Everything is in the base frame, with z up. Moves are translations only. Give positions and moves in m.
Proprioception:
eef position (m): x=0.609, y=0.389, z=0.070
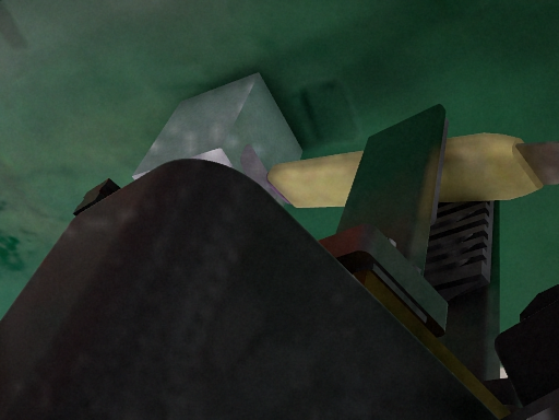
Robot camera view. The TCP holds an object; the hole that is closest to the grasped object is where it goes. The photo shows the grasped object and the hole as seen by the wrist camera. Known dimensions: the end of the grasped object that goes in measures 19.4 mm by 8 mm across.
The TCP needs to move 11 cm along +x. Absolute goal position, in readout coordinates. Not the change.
x=0.719, y=0.389, z=0.070
